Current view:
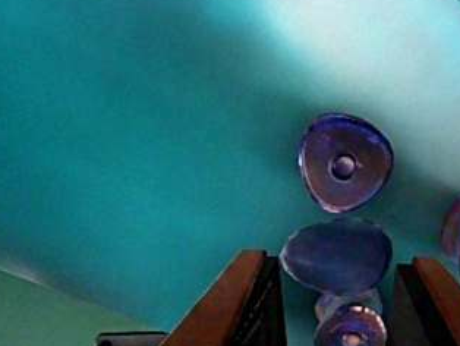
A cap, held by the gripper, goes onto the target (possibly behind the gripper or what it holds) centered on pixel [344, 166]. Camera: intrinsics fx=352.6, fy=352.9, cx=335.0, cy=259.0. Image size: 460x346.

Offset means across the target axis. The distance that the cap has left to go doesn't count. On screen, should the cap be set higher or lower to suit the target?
higher
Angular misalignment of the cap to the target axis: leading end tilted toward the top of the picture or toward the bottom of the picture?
up
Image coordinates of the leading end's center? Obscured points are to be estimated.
(338, 257)
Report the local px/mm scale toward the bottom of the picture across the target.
4.2
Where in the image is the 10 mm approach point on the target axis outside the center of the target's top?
(345, 175)
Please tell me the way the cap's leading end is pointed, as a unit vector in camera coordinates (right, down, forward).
[0.00, -0.73, 0.69]
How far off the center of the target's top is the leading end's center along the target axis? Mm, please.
Hard to tell from nearly end-on: about 23 to 34 mm. A look from the side would settle it.
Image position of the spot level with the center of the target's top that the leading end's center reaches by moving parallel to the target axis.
(337, 211)
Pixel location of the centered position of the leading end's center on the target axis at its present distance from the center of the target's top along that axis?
(348, 197)
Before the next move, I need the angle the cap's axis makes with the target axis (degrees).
22
